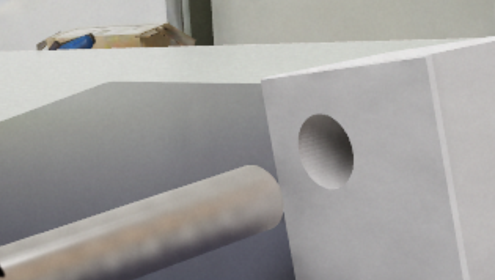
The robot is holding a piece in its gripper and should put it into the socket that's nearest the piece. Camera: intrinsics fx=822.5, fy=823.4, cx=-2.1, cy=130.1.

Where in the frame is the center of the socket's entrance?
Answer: (324, 151)
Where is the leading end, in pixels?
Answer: (262, 195)
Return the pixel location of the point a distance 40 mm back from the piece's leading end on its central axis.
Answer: (50, 270)
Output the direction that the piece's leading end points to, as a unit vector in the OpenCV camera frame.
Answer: [0.89, -0.23, 0.40]
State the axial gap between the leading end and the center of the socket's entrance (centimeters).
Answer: 1.30 cm
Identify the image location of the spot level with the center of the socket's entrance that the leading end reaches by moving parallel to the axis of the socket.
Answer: (326, 179)
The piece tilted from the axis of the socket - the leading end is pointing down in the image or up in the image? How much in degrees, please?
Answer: Up, 3.7°
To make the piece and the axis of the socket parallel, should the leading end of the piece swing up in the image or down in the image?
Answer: Down
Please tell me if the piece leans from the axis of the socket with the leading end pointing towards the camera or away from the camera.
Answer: Away
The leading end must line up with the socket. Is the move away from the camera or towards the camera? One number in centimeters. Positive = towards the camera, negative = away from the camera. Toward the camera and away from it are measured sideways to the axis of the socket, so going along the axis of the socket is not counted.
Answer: 0.16
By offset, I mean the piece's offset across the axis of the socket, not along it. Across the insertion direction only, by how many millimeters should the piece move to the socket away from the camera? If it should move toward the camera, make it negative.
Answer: -1.6 mm
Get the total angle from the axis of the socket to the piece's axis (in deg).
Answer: 5.2°
